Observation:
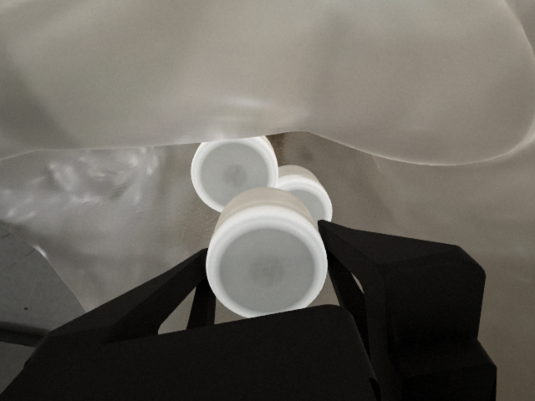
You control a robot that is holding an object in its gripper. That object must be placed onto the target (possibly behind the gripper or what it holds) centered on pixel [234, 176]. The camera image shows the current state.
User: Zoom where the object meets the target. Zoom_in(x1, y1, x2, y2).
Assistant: zoom_in(150, 120, 410, 380)
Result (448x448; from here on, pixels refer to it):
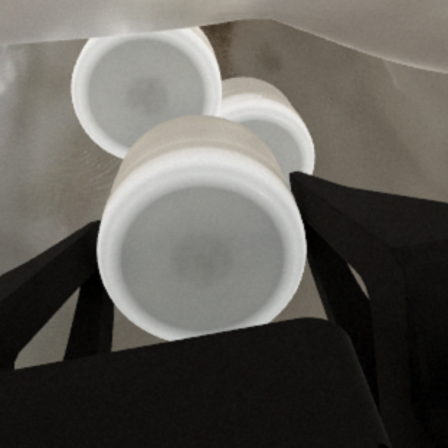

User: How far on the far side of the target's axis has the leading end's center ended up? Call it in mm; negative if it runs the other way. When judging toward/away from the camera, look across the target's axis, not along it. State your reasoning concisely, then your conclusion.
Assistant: Leading end at (199, 196), target at (145, 97)
Gap along the axis ≈ 24.5 mm
Pushed straight on, it lands at (197, 165)
Its miss has a component of 65.7 px away from the camera
Scale that way ≈ 2.66 px/mm
Offset = 65.7 / 2.66 = 24.7 mm
Answer: 24.7

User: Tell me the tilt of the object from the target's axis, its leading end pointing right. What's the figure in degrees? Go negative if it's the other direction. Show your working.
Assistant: Leading end at (199, 196)
30 mm back along its center line: (201, 243)
If it were straight, that would be at (203, 250)
The difference has a component of 2.5 px left
At about 3.81 px/mm, that's 2.5 / 3.81 = 0.7 mm
Its tail end leans asin(0.7 / 30) = 1° that way, so its leading end points right
Answer: 1

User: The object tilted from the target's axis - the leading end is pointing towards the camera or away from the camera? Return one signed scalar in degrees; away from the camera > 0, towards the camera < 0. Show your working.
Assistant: If it were straight, the object would be seen about 28° from end-on
It's seen about 24° from end-on
Its tail end leans 28 - 24 = 4° towards the camera, so its leading end points away from the camera
Answer: 4
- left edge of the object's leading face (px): (114, 193)
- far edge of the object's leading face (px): (195, 271)
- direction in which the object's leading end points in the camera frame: [-0.03, -0.29, 0.96]
